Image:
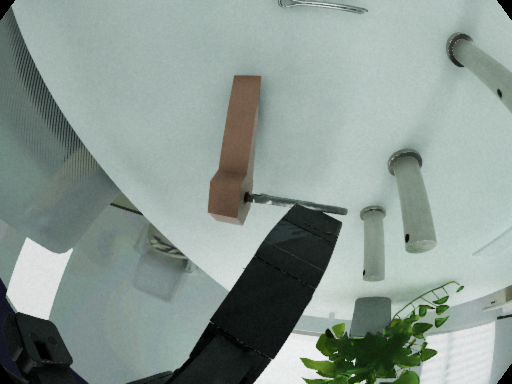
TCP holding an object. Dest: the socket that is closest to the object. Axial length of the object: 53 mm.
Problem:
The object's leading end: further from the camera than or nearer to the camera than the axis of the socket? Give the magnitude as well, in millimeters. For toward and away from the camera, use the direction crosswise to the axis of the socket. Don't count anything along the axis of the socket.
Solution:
Hard to tell from this view: probably between 6.0 mm nearer and 4.0 mm further. I'd look again from closer, or from another side.
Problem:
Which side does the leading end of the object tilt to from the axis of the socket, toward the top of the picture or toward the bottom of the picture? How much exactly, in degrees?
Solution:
0°
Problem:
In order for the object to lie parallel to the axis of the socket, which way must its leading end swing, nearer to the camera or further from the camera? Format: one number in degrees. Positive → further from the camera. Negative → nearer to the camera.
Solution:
1
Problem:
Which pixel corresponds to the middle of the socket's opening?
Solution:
(246, 197)
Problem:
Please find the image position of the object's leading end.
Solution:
(246, 197)
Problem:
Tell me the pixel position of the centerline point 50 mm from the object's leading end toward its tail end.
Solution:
(340, 211)
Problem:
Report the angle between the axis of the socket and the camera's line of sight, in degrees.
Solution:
77°
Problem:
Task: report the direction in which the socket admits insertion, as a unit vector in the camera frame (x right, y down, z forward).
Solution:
[-0.97, -0.15, 0.19]
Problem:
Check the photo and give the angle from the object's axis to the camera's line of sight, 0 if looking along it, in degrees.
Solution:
77°
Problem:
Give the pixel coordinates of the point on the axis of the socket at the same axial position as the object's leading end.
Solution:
(248, 198)
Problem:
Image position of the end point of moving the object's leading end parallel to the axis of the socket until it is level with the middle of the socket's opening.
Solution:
(244, 196)
